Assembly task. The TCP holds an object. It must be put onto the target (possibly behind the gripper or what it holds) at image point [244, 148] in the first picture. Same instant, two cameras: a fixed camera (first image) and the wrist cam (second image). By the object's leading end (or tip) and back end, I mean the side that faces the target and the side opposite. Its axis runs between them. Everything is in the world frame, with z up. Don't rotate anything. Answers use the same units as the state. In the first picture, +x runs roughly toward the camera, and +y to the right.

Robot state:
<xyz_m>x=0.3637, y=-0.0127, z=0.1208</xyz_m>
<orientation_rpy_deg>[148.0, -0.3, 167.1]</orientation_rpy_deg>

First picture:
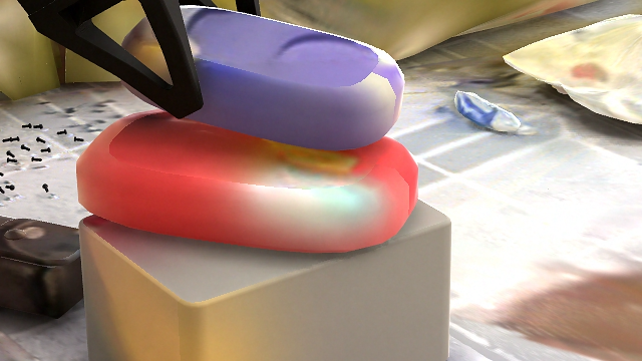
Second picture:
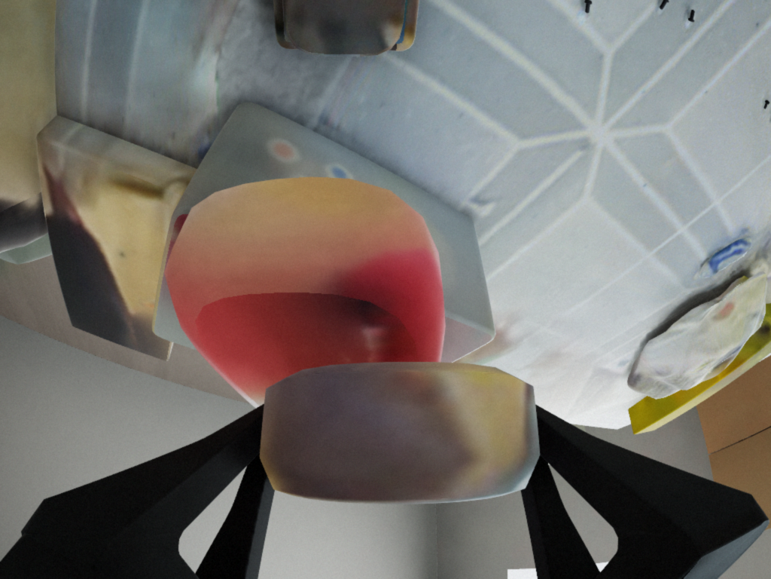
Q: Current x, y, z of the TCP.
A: x=0.3637, y=-0.0127, z=0.1208
